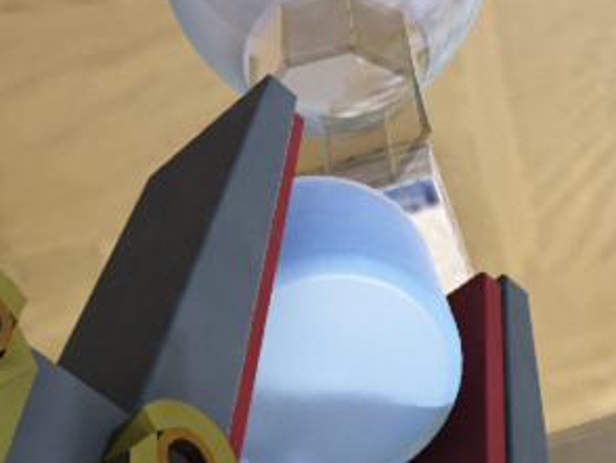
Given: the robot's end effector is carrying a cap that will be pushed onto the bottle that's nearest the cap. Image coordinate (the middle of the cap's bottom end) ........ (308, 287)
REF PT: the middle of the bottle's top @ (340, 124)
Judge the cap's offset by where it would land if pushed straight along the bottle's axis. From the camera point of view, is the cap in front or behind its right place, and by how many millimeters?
Behind, 5 mm
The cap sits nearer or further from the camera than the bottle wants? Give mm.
Further, 5 mm.
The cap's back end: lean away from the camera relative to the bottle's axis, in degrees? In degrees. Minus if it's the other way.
-10
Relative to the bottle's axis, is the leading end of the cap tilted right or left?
left
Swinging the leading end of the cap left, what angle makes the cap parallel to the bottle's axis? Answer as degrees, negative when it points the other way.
-5
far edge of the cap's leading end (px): (318, 394)
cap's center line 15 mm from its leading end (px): (321, 349)
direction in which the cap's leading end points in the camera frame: [-0.14, -0.36, 0.92]
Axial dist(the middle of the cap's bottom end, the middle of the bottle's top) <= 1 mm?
no
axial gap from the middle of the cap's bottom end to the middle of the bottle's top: 30 mm
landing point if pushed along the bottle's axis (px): (303, 157)
